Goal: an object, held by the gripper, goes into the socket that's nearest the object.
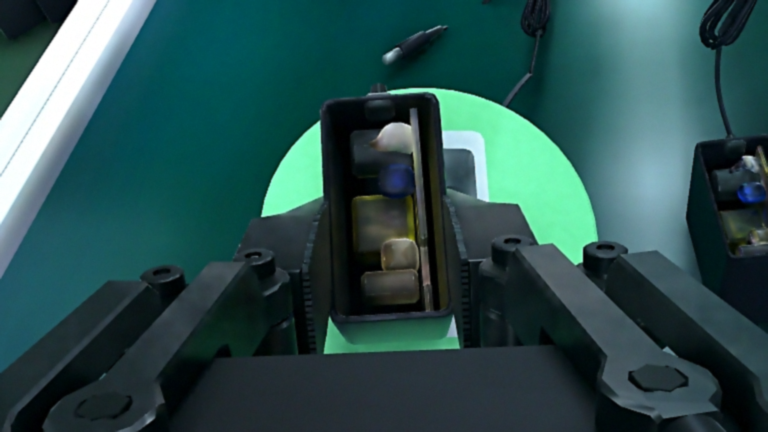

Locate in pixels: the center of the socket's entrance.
(429,227)
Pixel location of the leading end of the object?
(391,246)
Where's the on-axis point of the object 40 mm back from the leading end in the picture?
(385,202)
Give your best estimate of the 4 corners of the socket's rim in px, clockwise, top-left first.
(378,148), (473,148), (485,314), (381,315)
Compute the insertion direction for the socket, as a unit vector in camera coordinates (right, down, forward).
[-0.03, 0.43, 0.90]
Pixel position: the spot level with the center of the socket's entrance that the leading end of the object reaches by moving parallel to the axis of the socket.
(388,268)
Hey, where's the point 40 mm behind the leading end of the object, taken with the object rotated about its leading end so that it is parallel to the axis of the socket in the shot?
(398,171)
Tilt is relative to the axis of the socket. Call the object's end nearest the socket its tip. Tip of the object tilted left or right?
Right
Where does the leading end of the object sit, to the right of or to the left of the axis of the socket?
Left
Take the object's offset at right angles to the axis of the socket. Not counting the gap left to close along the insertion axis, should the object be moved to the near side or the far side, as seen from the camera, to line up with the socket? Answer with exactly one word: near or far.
far
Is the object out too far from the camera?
No
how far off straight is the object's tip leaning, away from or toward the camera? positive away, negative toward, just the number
+11°
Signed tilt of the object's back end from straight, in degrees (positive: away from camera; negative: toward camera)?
-11°
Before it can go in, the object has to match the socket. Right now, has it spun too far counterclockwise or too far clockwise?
counterclockwise
